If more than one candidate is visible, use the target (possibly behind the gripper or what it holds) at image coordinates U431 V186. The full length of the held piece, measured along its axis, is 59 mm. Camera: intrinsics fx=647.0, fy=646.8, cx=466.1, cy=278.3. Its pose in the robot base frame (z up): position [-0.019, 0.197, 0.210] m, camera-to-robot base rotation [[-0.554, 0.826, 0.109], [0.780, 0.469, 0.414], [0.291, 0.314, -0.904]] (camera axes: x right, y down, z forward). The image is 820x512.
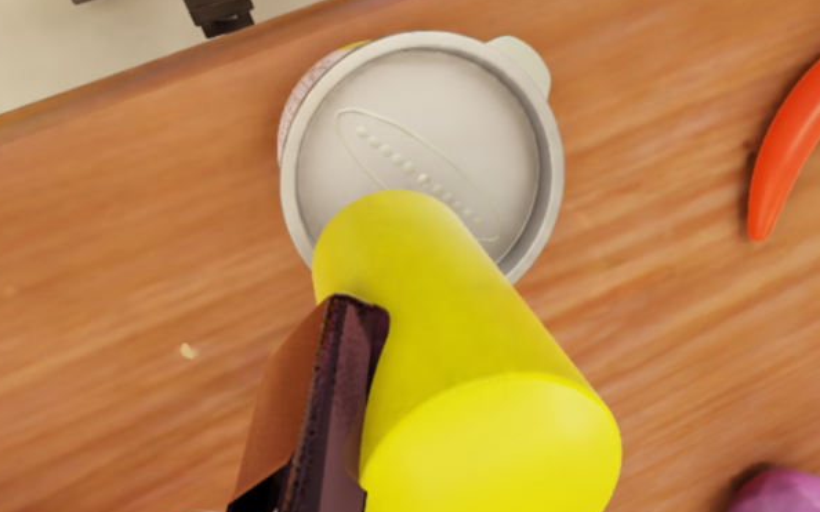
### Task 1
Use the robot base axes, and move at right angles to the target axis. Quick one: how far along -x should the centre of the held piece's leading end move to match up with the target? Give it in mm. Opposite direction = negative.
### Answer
15.5

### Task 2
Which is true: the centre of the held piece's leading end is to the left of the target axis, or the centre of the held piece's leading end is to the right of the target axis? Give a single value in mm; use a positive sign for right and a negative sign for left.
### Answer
-14.3

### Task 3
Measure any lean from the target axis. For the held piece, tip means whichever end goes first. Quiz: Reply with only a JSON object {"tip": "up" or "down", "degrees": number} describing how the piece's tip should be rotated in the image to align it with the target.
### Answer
{"tip": "down", "degrees": 7}

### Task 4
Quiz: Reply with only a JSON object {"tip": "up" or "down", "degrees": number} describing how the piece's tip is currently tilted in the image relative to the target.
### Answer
{"tip": "up", "degrees": 7}

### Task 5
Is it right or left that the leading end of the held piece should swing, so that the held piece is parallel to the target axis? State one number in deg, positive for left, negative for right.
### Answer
1

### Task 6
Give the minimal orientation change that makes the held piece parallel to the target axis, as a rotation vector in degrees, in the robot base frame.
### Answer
[3, -6, 0]

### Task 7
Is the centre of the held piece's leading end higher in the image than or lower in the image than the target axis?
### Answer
lower

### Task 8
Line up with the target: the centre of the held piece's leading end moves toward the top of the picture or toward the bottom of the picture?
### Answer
up

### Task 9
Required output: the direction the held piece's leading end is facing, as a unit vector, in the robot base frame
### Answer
[-0.11, -0.06, -0.99]
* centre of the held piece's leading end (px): [394, 265]
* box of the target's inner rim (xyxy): [297, 47, 551, 307]
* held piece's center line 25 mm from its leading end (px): [423, 333]
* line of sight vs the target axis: 18 degrees
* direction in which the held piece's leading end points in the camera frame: [-0.27, -0.43, 0.86]
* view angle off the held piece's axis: 26 degrees
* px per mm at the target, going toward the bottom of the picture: 4.4
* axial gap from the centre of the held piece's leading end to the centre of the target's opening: 28.1 mm
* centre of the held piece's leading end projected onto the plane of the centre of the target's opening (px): [370, 228]
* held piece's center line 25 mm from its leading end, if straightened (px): [425, 315]
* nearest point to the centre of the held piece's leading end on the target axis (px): [468, 213]
